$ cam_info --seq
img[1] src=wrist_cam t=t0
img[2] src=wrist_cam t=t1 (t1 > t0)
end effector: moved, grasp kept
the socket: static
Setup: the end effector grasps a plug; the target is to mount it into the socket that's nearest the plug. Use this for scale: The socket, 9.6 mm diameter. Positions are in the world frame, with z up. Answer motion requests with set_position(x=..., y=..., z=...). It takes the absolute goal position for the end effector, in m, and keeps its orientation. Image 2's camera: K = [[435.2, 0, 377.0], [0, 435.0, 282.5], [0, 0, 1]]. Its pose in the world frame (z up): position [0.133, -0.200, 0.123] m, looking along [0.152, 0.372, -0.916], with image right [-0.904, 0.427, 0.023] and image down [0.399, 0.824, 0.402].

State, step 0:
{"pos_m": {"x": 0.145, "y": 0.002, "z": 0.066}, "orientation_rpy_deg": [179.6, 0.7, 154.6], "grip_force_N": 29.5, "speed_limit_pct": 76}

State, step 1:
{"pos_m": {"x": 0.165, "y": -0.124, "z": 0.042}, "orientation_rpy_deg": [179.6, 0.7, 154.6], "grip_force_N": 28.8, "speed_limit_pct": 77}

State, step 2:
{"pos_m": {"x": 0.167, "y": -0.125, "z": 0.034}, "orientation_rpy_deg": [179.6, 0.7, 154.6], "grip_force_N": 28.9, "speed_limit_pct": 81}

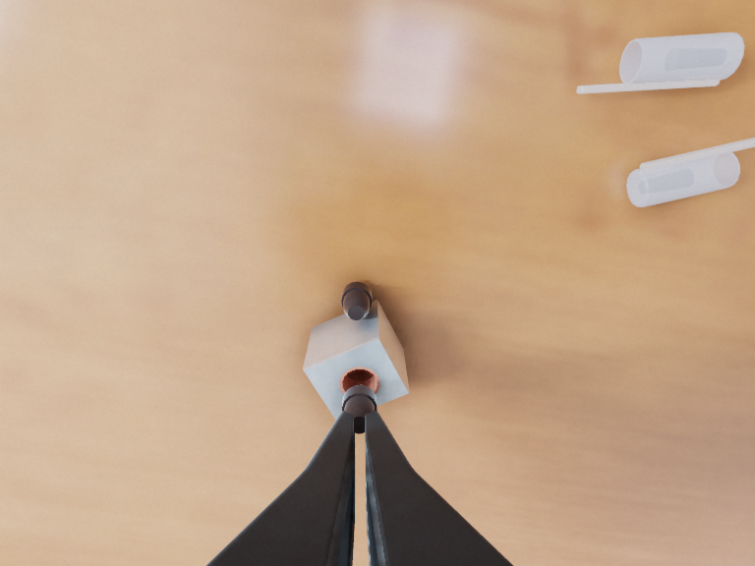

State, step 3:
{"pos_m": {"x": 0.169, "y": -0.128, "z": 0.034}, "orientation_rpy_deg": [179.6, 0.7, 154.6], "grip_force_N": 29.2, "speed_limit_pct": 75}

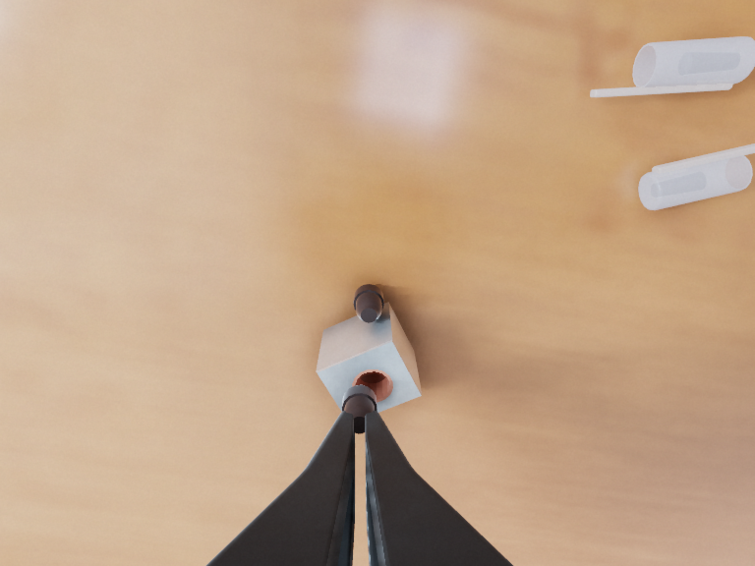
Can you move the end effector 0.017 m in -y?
set_position(x=0.169, y=-0.145, z=0.034)

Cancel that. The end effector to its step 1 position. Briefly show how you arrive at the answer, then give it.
Now at {"x": 0.169, "y": -0.128, "z": 0.034}
Move by {"x": -0.004, "y": 0.004, "z": 0.008}
x: 0.169 - 0.004 = 0.165
y: -0.128 + 0.004 = -0.124
z: 0.034 + 0.008 = 0.042
Final answer: set_position(x=0.165, y=-0.124, z=0.042)
